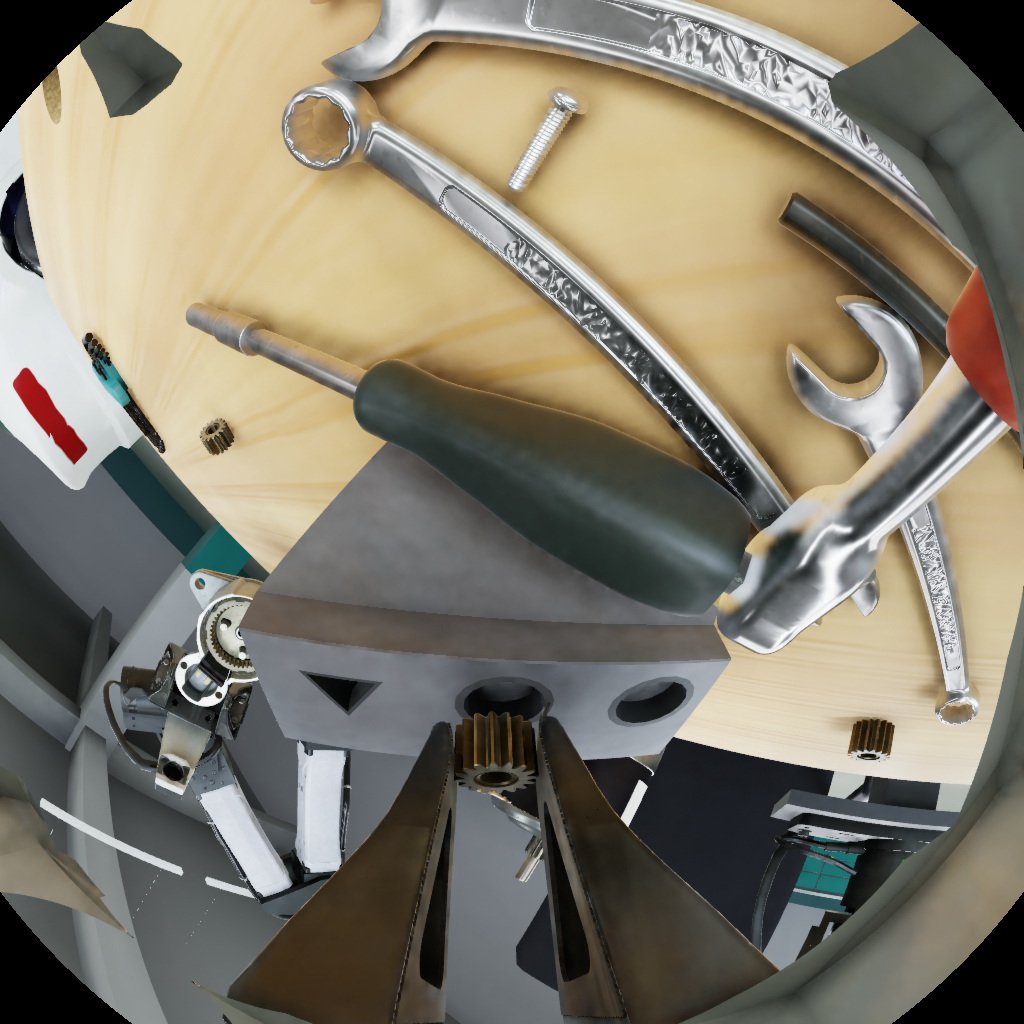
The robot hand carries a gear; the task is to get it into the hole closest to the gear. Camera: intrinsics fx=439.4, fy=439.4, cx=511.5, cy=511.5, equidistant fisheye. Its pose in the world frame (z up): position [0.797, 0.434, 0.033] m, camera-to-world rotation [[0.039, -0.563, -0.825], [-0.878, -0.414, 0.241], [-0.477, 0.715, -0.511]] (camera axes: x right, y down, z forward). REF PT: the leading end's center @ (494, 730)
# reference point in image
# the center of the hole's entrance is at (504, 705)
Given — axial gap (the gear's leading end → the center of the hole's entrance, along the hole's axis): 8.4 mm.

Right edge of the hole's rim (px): (545, 702)
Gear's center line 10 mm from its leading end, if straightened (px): (496, 767)
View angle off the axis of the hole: 57°
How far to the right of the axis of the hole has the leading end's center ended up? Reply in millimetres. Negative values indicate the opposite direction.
-2.7
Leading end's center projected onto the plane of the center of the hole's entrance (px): (493, 701)
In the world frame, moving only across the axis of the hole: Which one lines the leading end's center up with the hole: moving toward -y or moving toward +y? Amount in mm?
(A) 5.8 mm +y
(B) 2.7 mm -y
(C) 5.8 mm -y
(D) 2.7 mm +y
B
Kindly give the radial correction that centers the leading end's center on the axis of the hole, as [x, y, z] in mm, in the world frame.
[-1.8, -2.7, -0.8]
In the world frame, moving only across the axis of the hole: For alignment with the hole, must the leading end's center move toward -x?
Yes
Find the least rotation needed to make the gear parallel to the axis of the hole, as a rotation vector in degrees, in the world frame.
[1, 1, 0]
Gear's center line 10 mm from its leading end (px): (495, 768)
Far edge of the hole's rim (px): (505, 725)
